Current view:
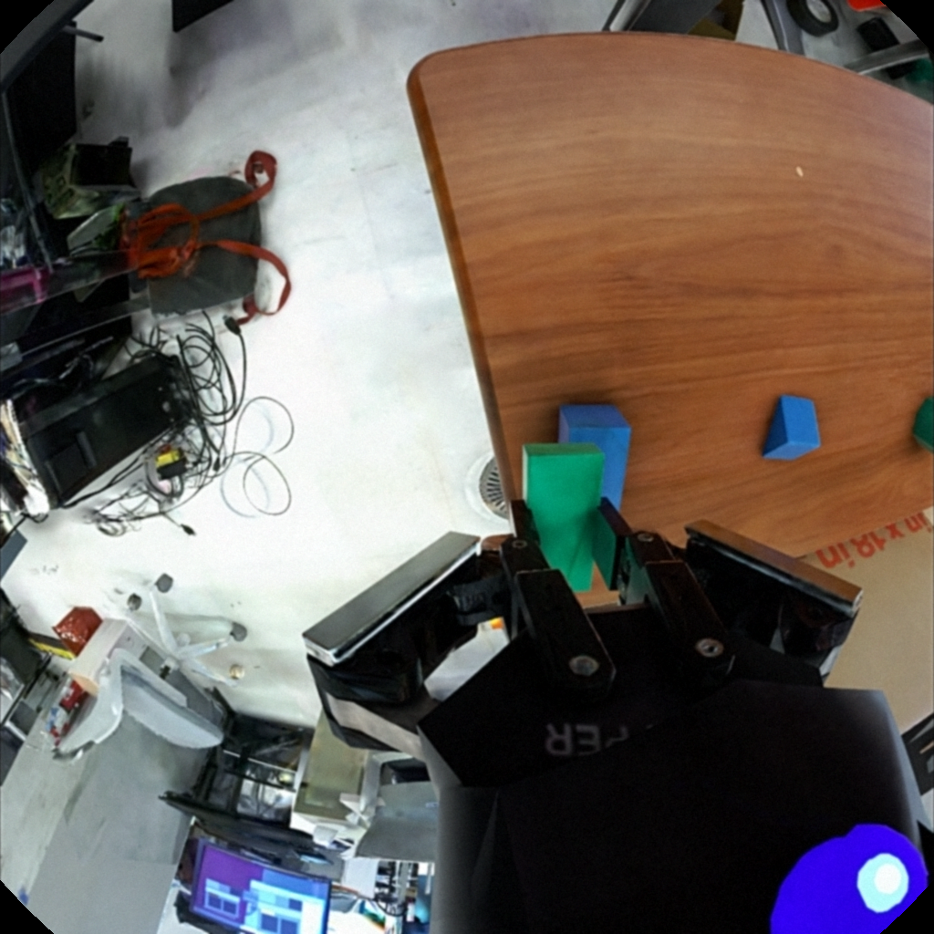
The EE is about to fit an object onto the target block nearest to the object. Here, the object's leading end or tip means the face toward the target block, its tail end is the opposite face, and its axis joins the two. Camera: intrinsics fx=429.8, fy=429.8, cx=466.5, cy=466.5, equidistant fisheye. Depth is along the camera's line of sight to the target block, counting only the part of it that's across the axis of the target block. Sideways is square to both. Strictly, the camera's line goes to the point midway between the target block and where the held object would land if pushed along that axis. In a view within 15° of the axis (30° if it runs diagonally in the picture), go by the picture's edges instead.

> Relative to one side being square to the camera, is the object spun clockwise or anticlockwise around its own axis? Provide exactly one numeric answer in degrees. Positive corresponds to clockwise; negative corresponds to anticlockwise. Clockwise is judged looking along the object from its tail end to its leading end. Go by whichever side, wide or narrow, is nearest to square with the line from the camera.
22

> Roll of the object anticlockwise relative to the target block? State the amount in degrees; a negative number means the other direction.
0

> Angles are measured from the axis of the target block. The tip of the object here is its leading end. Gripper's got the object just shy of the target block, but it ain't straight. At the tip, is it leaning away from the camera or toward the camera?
Away

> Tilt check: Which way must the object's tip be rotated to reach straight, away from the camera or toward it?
The tip must be rotated 7° toward the camera.

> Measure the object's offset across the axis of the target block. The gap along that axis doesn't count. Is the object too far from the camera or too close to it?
Too close to the camera, by 12.9 mm.

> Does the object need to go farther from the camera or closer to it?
Farther from the camera, by 12.9 mm.

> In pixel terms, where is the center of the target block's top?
(595, 484)

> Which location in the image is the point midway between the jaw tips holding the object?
(557, 520)

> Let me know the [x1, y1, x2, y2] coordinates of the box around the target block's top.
[561, 427, 632, 535]

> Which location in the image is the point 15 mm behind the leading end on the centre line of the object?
(562, 530)

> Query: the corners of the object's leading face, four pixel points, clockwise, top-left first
(522, 443), (593, 441), (582, 572), (520, 575)

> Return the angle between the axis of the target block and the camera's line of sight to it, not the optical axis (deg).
34°

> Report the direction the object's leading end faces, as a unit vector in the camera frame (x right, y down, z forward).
[0.01, -0.34, 0.94]

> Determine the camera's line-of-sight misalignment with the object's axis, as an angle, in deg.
28°

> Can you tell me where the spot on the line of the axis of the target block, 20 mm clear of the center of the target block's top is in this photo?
(604, 508)

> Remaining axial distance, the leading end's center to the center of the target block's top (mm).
30.0 mm

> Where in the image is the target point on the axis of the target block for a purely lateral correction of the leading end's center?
(609, 521)

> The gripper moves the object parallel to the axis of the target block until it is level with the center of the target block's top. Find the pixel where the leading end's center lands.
(547, 476)
